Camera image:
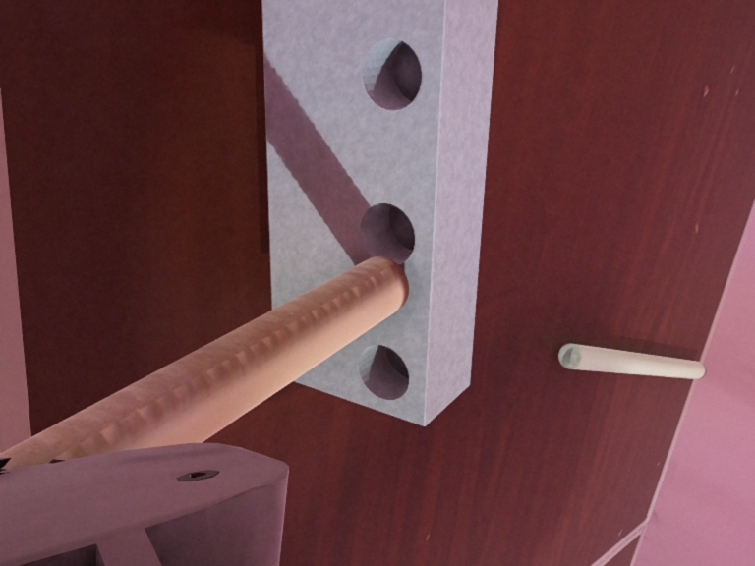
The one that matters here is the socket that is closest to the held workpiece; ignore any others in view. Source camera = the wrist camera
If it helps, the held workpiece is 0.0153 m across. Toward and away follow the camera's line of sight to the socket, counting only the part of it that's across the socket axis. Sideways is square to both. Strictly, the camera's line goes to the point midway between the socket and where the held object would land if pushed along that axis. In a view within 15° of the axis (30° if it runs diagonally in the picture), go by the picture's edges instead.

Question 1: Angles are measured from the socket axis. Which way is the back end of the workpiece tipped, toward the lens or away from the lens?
Toward the lens

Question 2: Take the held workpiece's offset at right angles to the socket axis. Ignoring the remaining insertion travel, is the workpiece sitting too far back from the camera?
Yes.

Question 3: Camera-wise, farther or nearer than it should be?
Farther

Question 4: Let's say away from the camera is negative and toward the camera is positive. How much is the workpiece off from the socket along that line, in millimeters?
-5.1 mm

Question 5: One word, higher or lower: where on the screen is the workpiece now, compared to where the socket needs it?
lower

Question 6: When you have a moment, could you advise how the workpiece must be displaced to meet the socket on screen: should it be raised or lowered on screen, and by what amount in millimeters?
Raised, 11.1 mm

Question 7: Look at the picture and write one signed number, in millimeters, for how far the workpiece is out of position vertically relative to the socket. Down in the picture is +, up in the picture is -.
+11.1 mm
